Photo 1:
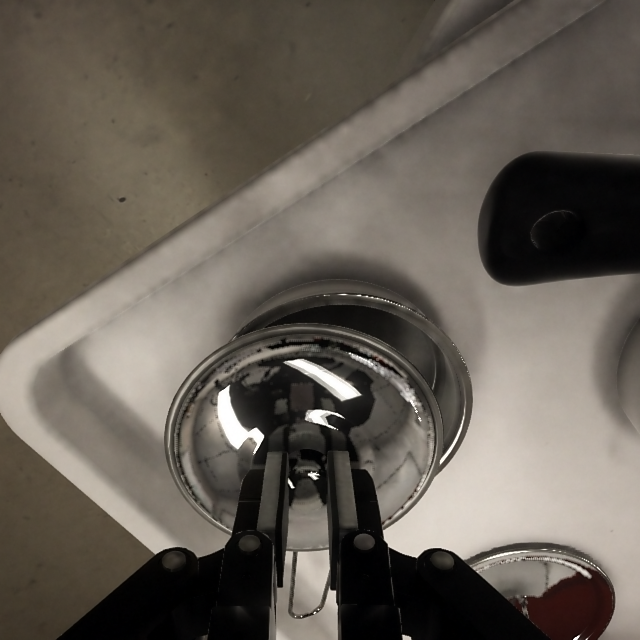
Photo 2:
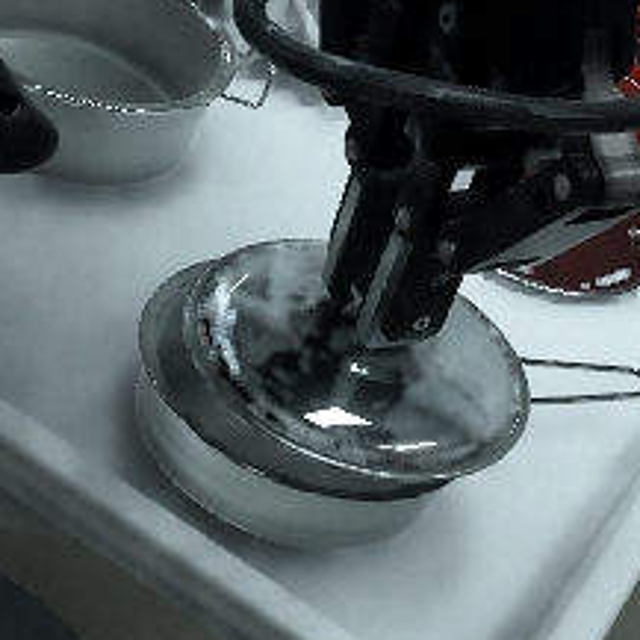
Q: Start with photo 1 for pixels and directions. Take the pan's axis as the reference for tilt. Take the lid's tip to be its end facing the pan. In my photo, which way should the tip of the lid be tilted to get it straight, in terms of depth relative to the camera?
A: Toward the camera

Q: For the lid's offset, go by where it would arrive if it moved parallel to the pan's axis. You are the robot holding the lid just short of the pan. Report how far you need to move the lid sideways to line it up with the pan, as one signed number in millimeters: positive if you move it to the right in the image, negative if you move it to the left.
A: +12.3 mm

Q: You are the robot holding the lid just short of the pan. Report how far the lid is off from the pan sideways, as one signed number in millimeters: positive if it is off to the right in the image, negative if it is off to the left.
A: -12.3 mm

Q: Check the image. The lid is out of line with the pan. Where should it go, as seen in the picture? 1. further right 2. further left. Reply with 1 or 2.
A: 1
